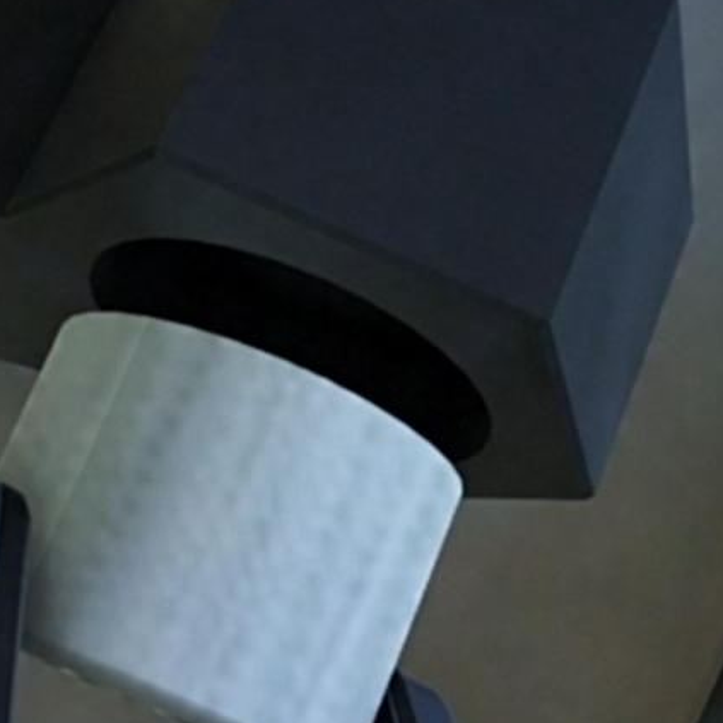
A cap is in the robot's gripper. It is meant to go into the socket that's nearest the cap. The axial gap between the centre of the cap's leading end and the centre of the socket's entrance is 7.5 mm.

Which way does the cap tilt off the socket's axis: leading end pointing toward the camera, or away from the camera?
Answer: Toward
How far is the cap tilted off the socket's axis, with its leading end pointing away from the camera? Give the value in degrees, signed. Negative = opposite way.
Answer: -4
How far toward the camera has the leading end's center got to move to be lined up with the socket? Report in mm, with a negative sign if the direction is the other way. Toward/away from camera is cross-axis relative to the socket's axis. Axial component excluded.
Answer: -9
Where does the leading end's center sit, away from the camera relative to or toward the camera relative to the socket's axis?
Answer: Toward
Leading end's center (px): [257, 417]
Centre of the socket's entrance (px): [283, 363]
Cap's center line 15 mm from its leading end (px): [159, 645]
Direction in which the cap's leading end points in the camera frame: [0.39, -0.90, 0.19]
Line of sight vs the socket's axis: 69 degrees
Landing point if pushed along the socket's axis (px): [303, 313]
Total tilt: 5 degrees
